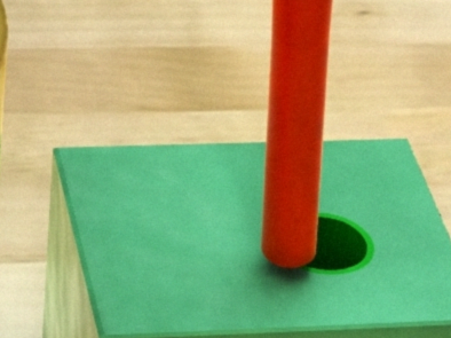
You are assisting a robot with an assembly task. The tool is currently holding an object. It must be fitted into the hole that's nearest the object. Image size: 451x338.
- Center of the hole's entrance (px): [323, 243]
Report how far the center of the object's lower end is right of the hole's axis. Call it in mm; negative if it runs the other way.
-5.7
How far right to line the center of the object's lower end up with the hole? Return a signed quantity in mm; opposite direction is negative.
5.7
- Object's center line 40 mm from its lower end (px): [299, 54]
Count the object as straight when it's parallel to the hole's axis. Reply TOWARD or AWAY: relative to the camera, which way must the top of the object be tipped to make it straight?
AWAY
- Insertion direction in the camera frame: [-0.11, 0.80, 0.59]
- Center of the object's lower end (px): [288, 248]
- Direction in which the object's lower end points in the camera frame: [-0.06, 0.74, 0.67]
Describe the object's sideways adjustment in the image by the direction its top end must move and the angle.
Right, 3°
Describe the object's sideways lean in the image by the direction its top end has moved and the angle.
Left, 3°
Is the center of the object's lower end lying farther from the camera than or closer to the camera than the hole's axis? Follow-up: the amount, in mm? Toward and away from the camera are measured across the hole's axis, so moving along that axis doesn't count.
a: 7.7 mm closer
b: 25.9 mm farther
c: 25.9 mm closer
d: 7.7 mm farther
a
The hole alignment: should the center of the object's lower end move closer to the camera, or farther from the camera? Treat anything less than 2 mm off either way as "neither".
Farther
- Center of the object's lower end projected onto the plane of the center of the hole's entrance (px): [286, 264]
